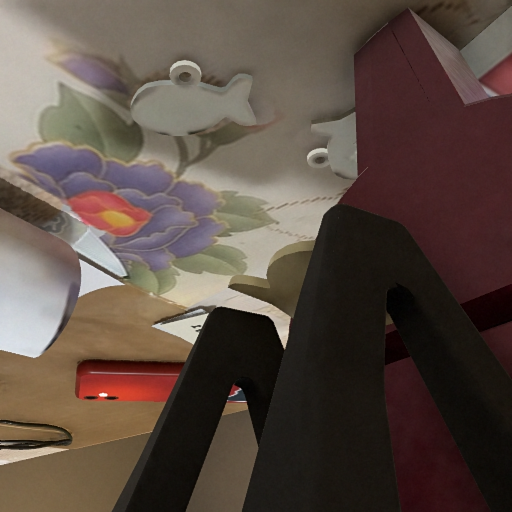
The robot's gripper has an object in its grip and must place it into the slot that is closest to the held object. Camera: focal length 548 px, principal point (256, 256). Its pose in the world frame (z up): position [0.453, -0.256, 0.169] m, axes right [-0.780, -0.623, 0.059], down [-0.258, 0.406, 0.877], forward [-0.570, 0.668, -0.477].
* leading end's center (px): (388, 320)
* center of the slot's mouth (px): (449, 325)
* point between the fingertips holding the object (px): (293, 271)
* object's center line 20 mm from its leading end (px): (310, 281)
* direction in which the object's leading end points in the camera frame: [0.83, 0.42, 0.36]
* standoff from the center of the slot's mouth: 11 mm
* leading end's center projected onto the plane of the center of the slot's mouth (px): (422, 330)
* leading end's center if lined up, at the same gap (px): (416, 314)
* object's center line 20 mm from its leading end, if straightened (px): (318, 299)
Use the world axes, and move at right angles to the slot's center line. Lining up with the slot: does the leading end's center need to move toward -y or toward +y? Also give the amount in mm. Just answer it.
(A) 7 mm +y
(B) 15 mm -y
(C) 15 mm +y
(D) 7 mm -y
D
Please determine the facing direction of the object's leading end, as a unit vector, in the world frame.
[-0.96, -0.11, 0.25]
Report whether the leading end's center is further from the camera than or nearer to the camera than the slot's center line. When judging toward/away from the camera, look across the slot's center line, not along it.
further
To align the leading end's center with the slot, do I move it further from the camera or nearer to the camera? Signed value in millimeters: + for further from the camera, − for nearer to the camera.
-6
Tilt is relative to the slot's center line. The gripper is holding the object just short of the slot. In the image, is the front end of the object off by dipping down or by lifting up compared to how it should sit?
down
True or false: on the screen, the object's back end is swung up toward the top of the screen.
True
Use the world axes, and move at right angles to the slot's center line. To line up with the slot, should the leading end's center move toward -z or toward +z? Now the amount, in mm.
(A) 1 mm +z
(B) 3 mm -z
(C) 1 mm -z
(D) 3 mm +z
A
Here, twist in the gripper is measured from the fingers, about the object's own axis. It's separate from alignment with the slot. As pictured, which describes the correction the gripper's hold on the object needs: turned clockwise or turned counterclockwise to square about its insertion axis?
It needs to be turned counterclockwise.
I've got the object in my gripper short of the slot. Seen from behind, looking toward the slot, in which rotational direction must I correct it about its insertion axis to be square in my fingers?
Counter-clockwise
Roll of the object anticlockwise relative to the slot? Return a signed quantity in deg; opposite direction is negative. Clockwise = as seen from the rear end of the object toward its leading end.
-14
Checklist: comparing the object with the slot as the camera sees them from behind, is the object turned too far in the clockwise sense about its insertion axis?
Yes
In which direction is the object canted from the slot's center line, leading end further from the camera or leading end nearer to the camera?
nearer
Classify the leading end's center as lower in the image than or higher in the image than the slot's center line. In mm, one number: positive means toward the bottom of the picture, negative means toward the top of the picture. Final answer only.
3
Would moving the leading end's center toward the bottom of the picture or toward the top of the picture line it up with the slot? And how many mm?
up, 3 mm
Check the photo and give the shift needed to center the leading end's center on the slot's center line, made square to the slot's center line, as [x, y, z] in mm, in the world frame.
[0.0, -6.6, 1.1]
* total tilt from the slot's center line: 16°
